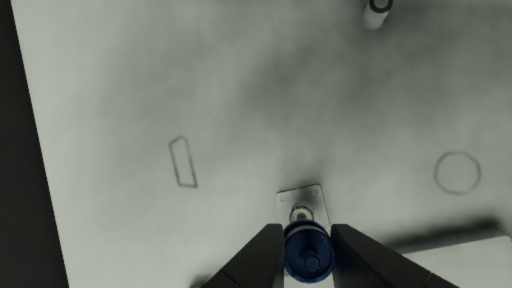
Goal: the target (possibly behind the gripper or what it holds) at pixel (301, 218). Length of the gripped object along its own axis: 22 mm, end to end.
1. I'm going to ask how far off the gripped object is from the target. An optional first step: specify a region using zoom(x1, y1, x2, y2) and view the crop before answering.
zoom(240, 168, 360, 288)
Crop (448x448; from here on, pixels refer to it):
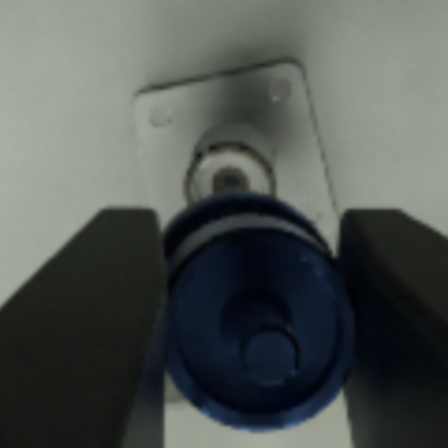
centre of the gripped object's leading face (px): [240, 286]
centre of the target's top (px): [229, 189]
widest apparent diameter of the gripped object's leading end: 195 px
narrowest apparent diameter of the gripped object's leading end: 190 px
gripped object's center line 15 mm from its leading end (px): [259, 329]
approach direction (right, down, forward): [0.14, 0.01, 0.99]
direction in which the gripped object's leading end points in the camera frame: [0.04, 0.06, 1.00]
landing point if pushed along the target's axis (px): [244, 227]

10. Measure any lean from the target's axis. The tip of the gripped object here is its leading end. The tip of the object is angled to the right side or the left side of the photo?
It is angled to the left side.

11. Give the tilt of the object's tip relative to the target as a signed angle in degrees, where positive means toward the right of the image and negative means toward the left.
-6°

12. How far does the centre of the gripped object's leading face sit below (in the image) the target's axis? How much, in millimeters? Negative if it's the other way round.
+3

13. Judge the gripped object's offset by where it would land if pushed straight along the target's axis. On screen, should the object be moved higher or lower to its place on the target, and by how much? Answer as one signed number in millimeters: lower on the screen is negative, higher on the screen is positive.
+3 mm

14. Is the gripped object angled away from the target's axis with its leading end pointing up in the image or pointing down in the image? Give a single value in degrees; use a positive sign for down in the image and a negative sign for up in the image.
+3
